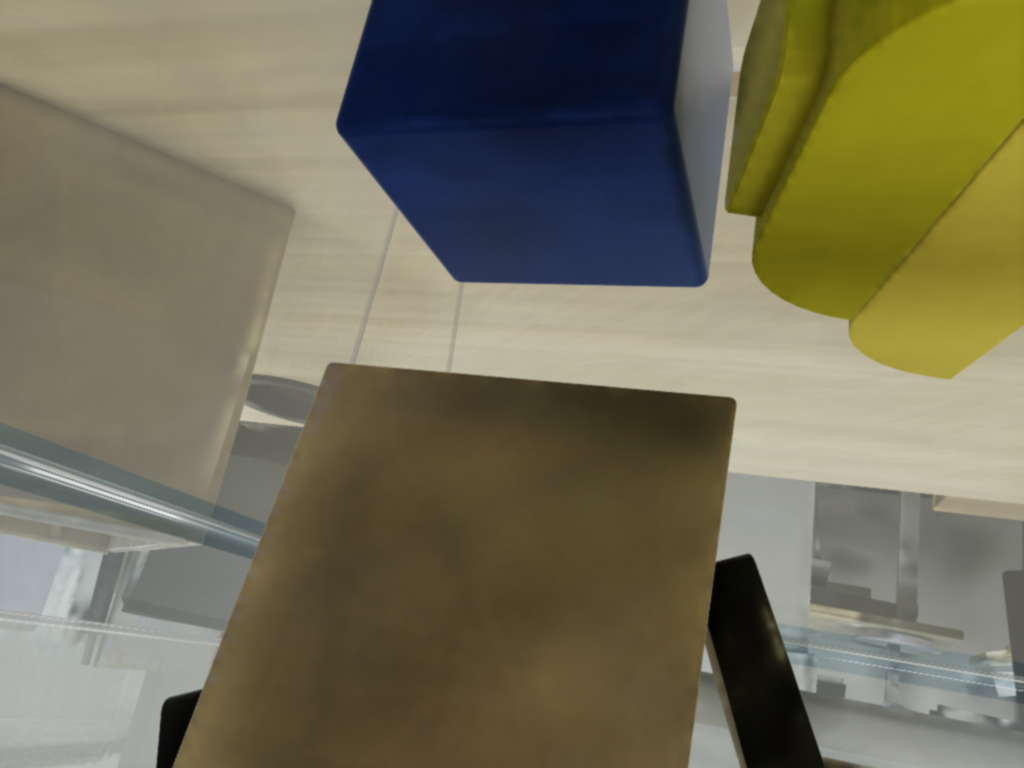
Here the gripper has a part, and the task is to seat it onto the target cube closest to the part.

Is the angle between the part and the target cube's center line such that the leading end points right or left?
Right
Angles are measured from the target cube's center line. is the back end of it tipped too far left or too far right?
left
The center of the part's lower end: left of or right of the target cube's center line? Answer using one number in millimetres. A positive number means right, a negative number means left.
7.5
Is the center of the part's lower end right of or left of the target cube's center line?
Right
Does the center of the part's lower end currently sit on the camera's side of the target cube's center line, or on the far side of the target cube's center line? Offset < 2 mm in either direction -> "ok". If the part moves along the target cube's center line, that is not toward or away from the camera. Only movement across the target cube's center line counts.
ok
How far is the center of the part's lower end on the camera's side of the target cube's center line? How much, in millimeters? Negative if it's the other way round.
0.4
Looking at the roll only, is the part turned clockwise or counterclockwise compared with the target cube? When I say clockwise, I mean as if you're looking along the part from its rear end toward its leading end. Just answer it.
Clockwise
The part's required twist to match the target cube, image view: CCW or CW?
CCW
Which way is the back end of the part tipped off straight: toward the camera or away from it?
The back end is tipped toward the camera.
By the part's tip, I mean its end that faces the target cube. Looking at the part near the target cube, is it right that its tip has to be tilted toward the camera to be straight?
Yes
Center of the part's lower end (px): [540, 459]
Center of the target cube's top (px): [536, 219]
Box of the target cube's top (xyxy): [328, 112, 707, 292]
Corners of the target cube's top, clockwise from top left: [328, 130], [668, 112], [707, 292], [453, 286]
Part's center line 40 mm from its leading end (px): [482, 745]
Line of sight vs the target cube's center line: 60°
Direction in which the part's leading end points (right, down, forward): [0.20, -0.89, 0.42]
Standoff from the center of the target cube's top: 39.9 mm
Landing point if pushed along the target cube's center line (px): [581, 226]
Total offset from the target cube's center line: 7.5 mm
